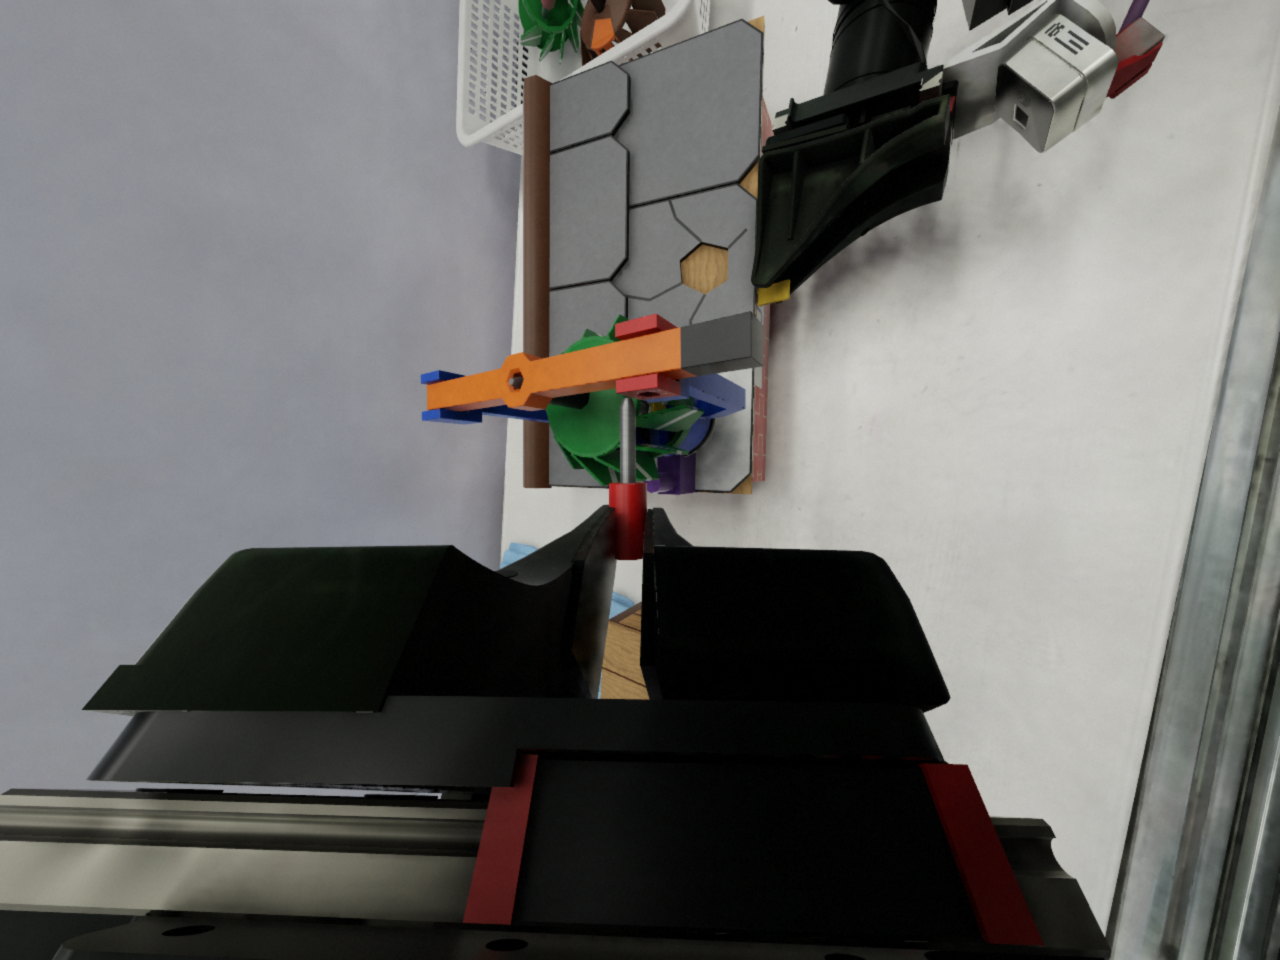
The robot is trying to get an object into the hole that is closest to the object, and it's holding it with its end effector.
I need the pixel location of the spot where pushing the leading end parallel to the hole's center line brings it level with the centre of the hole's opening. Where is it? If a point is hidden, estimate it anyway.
(627, 394)
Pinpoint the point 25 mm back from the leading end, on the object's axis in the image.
(628, 464)
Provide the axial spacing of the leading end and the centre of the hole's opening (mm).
1.5
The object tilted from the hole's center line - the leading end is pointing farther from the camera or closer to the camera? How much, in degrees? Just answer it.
0.0 deg
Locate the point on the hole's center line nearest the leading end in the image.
(648, 398)
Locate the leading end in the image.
(627, 398)
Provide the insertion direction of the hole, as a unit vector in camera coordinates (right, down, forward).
[-0.01, -1.00, -0.04]
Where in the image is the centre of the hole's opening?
(648, 394)
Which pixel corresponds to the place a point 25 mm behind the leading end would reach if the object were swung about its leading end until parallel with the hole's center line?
(628, 464)
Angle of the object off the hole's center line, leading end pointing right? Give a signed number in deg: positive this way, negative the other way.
0.3
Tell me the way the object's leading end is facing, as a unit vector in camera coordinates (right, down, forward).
[-0.01, -1.00, -0.04]
